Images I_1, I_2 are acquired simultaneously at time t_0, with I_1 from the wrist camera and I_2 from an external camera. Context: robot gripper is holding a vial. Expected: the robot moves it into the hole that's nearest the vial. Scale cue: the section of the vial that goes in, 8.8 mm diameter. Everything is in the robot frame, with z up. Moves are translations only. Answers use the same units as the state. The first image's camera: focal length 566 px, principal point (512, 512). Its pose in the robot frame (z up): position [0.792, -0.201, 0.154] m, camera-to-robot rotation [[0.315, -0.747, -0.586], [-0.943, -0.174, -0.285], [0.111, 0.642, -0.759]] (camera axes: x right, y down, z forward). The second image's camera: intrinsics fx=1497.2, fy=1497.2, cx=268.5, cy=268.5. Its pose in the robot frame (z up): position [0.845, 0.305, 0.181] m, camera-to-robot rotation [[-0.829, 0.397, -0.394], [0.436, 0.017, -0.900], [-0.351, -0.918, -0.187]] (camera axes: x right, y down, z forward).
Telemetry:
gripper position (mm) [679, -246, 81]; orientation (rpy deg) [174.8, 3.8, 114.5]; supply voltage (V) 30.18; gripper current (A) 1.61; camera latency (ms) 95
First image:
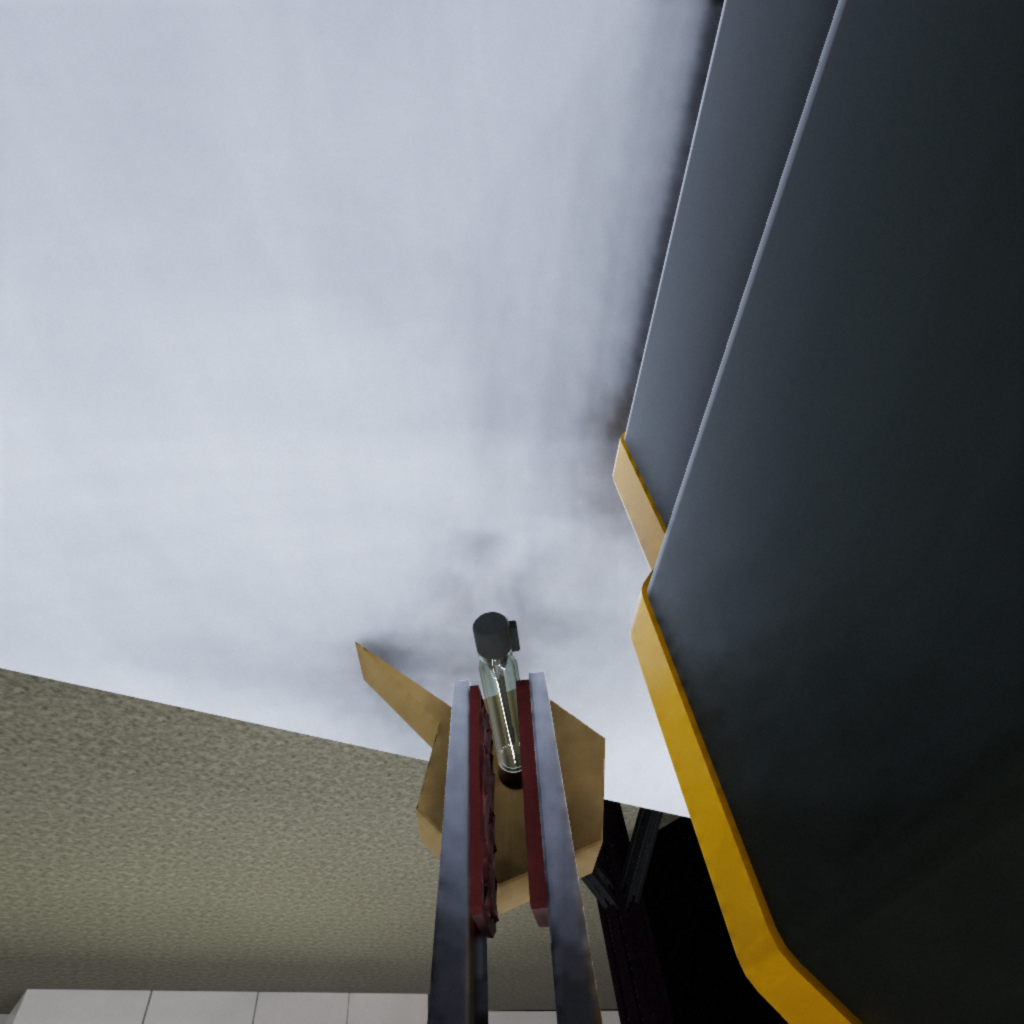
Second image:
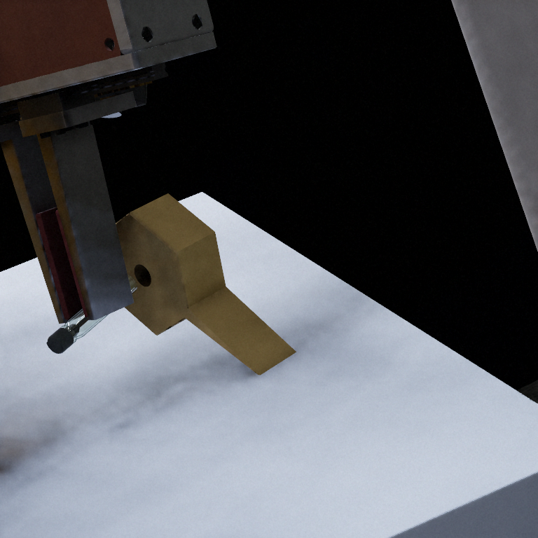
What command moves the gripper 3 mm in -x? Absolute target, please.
[676, -246, 81]
